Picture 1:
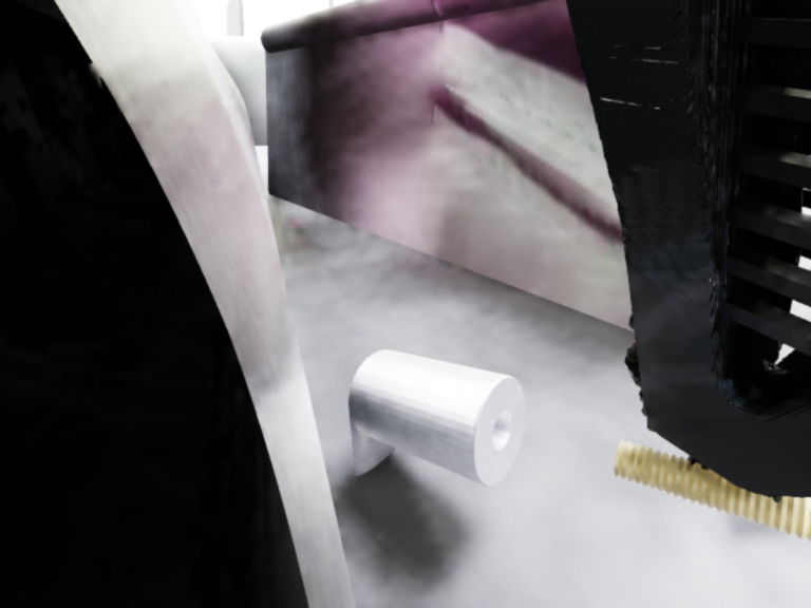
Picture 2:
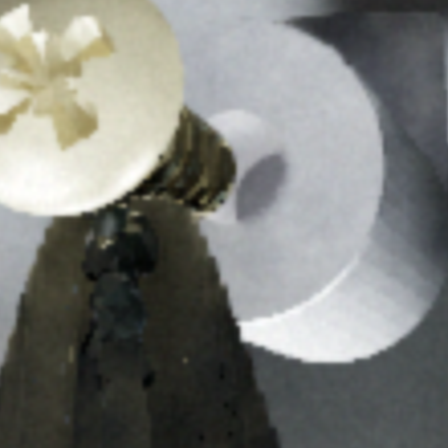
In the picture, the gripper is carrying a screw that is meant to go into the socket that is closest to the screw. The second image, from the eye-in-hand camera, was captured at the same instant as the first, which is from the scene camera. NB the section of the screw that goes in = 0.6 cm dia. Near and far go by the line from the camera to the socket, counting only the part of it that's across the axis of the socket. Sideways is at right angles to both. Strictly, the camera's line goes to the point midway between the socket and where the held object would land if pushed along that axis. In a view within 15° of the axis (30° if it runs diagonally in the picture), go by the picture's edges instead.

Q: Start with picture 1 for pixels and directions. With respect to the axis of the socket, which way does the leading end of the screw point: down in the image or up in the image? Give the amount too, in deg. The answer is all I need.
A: 0 degrees
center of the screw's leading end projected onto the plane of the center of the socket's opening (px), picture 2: (271, 224)
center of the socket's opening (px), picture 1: (502, 430)
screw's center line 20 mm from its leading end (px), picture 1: (791, 510)
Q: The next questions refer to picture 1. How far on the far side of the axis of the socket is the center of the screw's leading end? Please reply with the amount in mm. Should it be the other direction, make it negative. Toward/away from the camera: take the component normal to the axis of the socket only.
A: -4.8
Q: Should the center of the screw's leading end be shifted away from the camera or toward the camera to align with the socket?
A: away
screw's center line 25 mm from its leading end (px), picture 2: (58, 87)
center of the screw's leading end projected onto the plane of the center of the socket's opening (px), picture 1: (494, 420)
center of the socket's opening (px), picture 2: (233, 166)
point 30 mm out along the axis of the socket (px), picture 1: (677, 485)
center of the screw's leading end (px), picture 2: (187, 171)
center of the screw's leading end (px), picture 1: (619, 458)
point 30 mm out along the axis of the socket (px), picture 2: (105, 77)
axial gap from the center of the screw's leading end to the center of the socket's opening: 22.4 mm
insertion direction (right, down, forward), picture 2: [0.27, 0.33, 0.91]
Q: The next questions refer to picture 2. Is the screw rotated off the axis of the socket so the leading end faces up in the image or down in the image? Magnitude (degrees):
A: up, 1 degree
